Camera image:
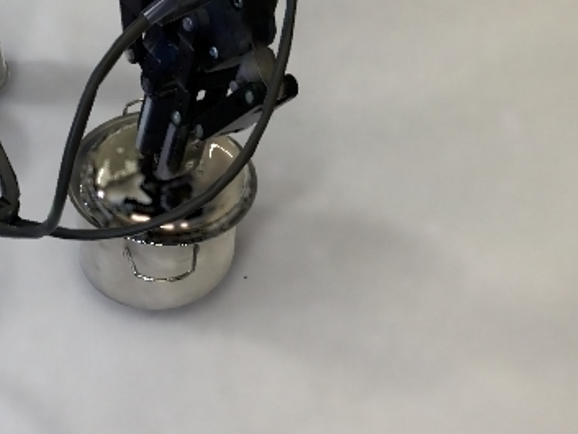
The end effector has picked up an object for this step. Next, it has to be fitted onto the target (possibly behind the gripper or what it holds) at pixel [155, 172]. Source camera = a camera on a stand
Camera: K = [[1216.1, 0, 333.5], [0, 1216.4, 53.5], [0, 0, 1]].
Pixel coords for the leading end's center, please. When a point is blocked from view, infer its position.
[169, 178]
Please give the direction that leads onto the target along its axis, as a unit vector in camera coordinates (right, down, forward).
[-0.08, 0.74, 0.67]
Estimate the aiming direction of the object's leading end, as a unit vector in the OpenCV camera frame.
[-0.13, 0.76, 0.64]
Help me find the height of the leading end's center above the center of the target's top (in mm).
4.7
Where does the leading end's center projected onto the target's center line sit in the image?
[155, 166]
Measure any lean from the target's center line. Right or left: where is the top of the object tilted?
right
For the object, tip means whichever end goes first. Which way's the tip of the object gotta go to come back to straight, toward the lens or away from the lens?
Away
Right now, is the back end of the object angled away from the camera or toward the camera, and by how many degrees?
Away from the camera, 2 degrees
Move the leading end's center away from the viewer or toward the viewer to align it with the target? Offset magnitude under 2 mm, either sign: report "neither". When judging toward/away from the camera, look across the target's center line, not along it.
Away
